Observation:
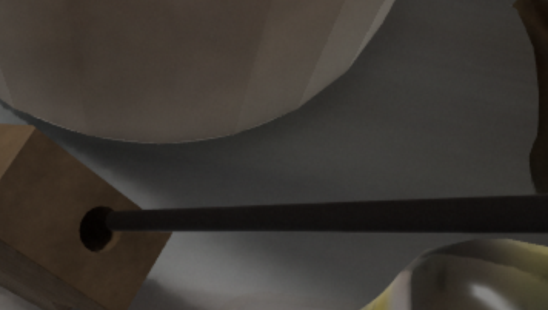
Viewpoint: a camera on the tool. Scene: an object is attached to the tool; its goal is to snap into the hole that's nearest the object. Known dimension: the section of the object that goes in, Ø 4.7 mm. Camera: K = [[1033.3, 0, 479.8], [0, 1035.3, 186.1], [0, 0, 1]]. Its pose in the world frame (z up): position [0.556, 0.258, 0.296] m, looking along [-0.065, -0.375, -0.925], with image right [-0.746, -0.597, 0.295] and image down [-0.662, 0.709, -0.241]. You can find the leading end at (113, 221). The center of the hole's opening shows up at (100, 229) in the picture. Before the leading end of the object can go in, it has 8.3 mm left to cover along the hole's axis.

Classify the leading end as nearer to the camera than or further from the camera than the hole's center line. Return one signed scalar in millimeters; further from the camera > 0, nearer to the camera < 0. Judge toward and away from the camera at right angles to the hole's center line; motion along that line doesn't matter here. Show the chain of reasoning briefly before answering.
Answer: Leading end at (113, 221), hole at (100, 229)
Gap along the axis ≈ 8.3 mm
Pushed straight in, it lands at (91, 217)
Its miss has a component of 11.0 px nearer to the camera
Scale that way ≈ 4.14 px/mm
Offset = 11.0 / 4.14 = 2.7 mm
Answer: -2.7
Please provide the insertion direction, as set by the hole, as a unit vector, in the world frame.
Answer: [0.59, 0.19, -0.79]
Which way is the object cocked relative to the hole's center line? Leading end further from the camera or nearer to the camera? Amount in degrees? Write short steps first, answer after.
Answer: Leading end at (113, 221)
50 mm back along its center line: (272, 218)
If it were straight, that would be at (269, 244)
The difference has a component of 0.2 px nearer to the camera
At about 4.22 px/mm, that's 0.2 / 4.22 = 0.0 mm
Its back end leans asin(0.0 / 50) = 0° that way
Answer: 0°
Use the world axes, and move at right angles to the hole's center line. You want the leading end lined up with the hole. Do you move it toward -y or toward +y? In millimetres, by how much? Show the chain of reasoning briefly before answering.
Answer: Move toward the bottom of the picture ≈ 2.2 mm, along [-0.53, 0.82, -0.20]
Move further from the camera ≈ 2.7 mm, along [-0.61, -0.53, -0.59]
y: 2.2 × 0.82 + 2.7 × -0.53 = 0.4 mm
Answer: 0.4 mm +y
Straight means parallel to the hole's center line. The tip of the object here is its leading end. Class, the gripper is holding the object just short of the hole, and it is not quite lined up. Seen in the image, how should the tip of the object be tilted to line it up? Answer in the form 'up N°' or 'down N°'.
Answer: up 5°
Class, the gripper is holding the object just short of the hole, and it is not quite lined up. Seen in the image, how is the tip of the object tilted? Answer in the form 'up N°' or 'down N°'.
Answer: down 5°
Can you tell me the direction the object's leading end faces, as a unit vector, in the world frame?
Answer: [0.53, 0.27, -0.80]
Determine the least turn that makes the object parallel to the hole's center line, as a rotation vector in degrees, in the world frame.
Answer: [-3, -3, -3]
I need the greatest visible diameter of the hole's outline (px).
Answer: 47
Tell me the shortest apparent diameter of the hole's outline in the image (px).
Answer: 41
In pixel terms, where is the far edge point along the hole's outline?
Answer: (121, 232)
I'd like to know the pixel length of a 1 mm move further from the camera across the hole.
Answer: 4.1
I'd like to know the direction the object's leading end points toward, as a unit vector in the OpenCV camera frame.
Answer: [-0.80, 0.03, 0.60]
